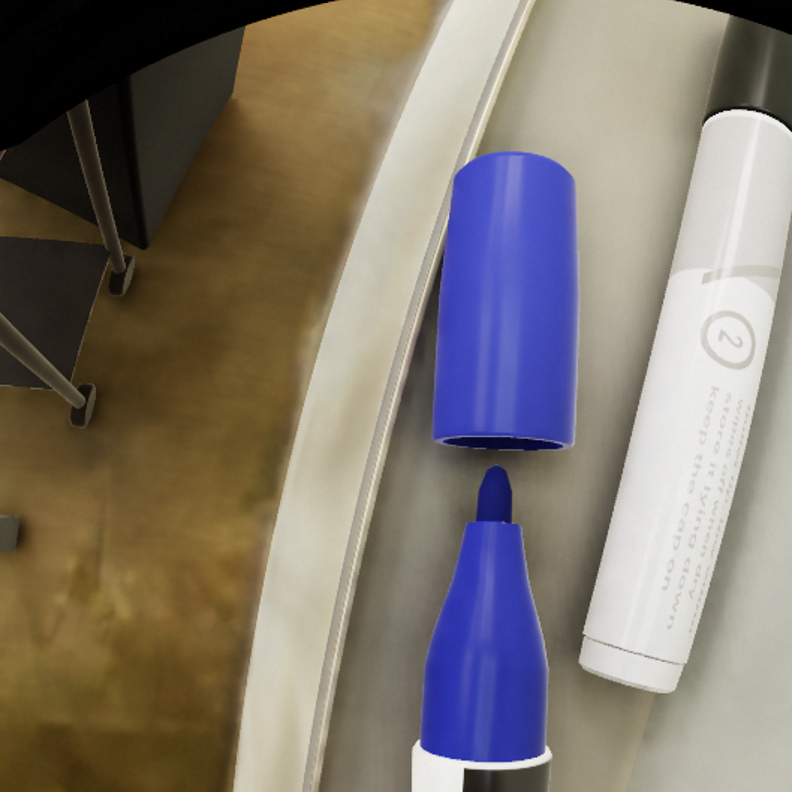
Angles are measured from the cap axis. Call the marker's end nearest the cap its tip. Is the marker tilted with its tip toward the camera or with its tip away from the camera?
It's tilted 7° with its tip away from the camera.
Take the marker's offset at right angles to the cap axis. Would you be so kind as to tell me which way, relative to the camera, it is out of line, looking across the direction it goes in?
Toward the camera
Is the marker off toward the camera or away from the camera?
toward the camera
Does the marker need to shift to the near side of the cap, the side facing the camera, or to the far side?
far
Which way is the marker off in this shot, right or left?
It's off to the left.
